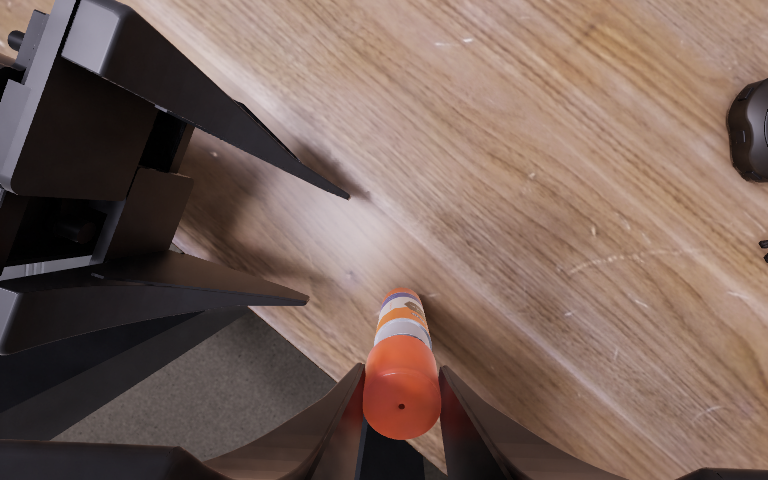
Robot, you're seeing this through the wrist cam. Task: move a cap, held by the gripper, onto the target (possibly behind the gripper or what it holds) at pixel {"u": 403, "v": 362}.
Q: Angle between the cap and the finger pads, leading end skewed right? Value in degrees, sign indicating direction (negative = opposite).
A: 0
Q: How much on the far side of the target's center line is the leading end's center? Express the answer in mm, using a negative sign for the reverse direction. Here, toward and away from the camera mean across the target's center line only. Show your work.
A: Leading end at (401, 367), target at (403, 362)
Gap along the axis ≈ 9.3 mm
Pushed straight on, it lands at (401, 358)
Its miss has a component of 4.3 px to the near side
Scale that way ≈ 2.37 px/mm
Offset = 4.3 / 2.37 = 1.8 mm
So: -1.8
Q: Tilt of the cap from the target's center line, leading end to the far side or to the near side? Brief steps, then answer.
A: If it were straight, the cap would be seen about 22° from end-on
It's seen about 30° from end-on
Its back end leans 30 - 22 = 8° to the far side, so its leading end points to the near side
So: Near side
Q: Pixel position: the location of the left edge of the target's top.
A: (373, 362)
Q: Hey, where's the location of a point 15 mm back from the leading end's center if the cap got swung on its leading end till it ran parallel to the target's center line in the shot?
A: (401, 384)
